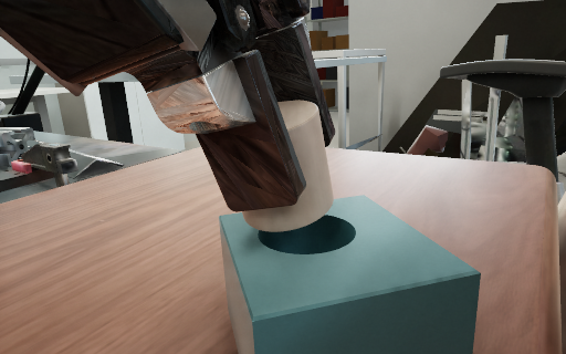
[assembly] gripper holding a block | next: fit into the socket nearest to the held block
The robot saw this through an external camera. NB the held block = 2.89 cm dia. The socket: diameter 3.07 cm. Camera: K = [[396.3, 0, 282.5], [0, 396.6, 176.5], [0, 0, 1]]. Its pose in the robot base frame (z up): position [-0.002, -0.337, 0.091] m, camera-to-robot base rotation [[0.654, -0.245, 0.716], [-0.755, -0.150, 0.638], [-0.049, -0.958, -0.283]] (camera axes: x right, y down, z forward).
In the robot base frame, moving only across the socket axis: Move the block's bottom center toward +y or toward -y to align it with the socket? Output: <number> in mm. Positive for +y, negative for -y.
-5.4

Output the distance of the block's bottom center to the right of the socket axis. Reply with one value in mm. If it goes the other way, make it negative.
-5.4

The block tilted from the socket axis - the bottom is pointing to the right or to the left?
right

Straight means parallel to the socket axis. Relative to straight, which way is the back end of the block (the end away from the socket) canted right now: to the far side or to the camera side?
Camera side

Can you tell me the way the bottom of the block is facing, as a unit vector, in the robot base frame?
[0.24, 0.00, -0.97]

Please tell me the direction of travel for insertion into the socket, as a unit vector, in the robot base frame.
[0.00, 0.00, -1.00]

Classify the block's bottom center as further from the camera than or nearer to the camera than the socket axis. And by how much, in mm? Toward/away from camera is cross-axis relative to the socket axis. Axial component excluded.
2.0 mm further

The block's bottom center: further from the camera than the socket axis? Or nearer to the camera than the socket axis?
further

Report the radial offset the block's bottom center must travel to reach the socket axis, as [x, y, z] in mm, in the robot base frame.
[1.9, -5.4, 0.0]
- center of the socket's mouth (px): (306, 231)
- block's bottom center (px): (288, 205)
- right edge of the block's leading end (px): (333, 197)
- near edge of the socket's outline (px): (308, 254)
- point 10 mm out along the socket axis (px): (305, 201)
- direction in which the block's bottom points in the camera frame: [0.21, 0.87, 0.45]
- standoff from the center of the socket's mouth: 8.3 mm
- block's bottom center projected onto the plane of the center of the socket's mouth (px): (289, 229)
